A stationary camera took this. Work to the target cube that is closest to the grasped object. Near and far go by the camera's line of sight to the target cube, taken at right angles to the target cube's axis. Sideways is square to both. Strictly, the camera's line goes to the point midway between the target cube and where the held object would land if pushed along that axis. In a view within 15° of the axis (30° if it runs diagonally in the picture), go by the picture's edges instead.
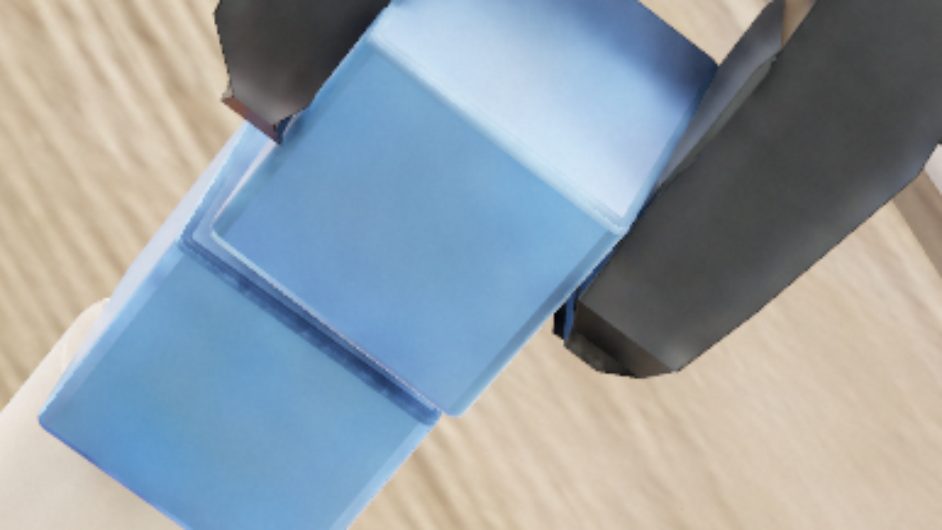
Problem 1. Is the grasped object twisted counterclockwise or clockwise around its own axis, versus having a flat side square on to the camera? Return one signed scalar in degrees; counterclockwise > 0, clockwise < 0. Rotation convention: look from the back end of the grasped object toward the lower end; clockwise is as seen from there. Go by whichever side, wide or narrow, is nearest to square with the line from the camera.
5
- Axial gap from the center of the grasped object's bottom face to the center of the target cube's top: 4.2 mm
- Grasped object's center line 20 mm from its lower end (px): (493, 117)
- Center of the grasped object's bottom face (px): (383, 246)
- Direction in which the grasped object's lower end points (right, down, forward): [-0.53, 0.60, 0.60]
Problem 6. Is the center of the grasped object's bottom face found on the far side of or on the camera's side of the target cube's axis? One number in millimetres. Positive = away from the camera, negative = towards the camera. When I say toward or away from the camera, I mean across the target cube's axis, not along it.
-2.3
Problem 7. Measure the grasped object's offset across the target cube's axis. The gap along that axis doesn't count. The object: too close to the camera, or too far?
Too close
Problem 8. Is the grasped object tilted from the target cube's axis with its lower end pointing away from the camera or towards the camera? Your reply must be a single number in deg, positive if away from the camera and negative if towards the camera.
2
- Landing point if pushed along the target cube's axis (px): (361, 274)
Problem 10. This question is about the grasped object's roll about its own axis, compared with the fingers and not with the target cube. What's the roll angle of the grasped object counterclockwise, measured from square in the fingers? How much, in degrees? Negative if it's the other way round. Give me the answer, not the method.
-1
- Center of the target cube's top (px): (355, 249)
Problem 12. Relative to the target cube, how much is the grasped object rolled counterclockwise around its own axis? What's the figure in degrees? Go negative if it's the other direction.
-2
